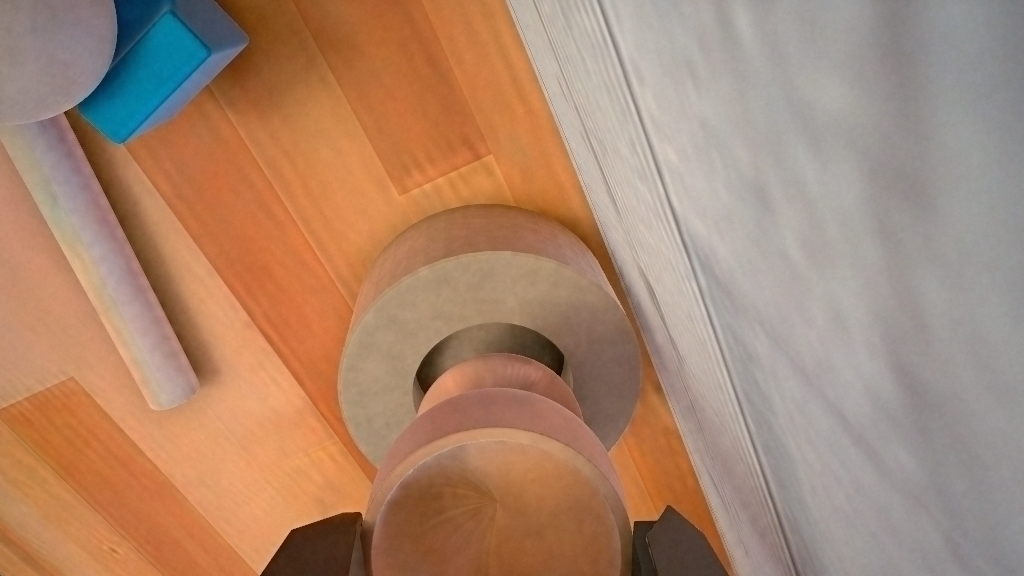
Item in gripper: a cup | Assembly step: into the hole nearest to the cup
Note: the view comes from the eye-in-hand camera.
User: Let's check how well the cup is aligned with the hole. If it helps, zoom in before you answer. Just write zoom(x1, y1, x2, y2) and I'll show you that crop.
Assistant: zoom(330, 206, 700, 576)
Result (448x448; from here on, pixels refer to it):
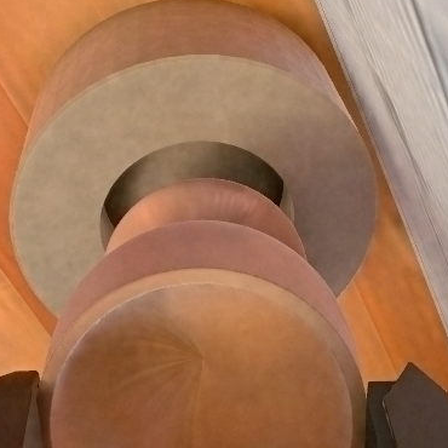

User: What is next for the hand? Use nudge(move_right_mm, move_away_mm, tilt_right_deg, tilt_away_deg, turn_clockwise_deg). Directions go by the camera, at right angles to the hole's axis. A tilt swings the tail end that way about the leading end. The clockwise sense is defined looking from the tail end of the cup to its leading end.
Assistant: nudge(-0.4, -3.3, 3, 18, 0)

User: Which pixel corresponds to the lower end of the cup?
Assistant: (205, 274)

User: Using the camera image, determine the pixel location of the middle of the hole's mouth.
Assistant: (197, 226)

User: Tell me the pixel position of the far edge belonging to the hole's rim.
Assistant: (206, 301)

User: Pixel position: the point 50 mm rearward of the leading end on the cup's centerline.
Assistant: (202, 399)

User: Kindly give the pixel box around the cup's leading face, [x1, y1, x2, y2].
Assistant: [104, 176, 305, 369]

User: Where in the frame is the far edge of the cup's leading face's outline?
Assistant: (214, 368)

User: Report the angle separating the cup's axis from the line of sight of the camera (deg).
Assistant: 21.1 degrees

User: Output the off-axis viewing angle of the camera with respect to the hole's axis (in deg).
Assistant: 35.5 degrees

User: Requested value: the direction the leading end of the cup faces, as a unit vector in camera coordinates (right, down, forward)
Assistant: [-0.01, -0.15, 0.99]

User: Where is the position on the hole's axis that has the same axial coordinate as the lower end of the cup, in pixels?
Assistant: (202, 262)

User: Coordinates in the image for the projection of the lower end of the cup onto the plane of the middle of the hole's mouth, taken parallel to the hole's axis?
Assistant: (201, 237)
